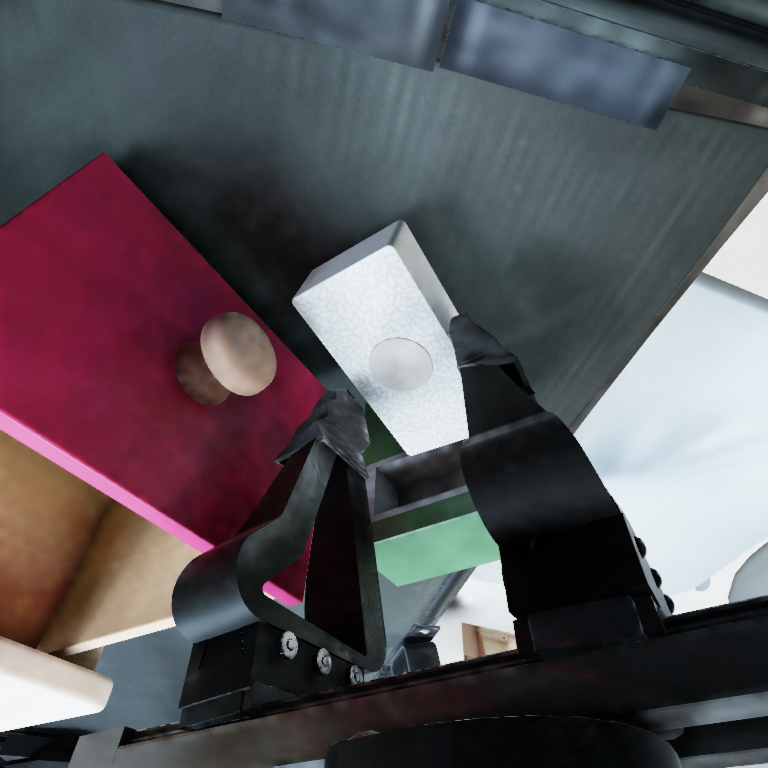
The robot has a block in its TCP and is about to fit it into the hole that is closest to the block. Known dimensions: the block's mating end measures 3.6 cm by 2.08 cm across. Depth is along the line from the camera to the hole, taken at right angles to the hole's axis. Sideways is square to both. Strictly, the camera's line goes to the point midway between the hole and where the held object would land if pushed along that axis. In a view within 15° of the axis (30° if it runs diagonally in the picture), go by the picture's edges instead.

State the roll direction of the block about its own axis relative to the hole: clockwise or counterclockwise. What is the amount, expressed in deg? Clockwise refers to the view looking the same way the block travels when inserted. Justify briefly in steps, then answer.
Across its leading end, its midline runs from x=413, y=438 to x=502, y=407
Matched to the hole, that would run from x=413, y=440 to x=502, y=404
So it's rolled about 5° clockwise
Answer: Clockwise, 5 deg

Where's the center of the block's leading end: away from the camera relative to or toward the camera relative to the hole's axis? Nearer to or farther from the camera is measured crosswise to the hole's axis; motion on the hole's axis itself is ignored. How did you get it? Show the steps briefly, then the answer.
Leading end at x=456, y=423, hole at x=417, y=475
Gap along the axis ≈ 5.8 mm
Pushed straight in, it lands at x=463, y=432
Its miss has a component of 4.5 px away from the camera
Scale that way ≈ 1.96 px/mm
Offset = 4.5 / 1.96 = 2.3 mm
Answer: Away

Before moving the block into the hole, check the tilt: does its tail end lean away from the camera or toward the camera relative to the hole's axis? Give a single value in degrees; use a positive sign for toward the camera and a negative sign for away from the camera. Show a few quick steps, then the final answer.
If it were straight, the block would be seen about 47° from end-on
It's seen about 56° from end-on
Its tail end leans 56 - 47 = 9° away from the camera, so its leading end points toward the camera
Answer: -9

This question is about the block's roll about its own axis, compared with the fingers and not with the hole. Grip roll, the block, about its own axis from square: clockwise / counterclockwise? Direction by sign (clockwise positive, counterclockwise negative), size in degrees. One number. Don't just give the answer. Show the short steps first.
Across its leading end, its midline runs from x=413, y=438 to x=502, y=407
Square in the fingers, that would run from x=413, y=441 to x=502, y=404
So it's rolled about 6° clockwise
Answer: +6

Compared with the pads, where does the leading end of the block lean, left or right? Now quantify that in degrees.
Right, 1 deg
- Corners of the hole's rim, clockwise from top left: x=375, y=467, x=461, y=436, x=467, y=484, x=373, y=515
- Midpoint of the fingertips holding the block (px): x=402, y=362
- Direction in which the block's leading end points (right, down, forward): [0.53, 0.73, 0.43]
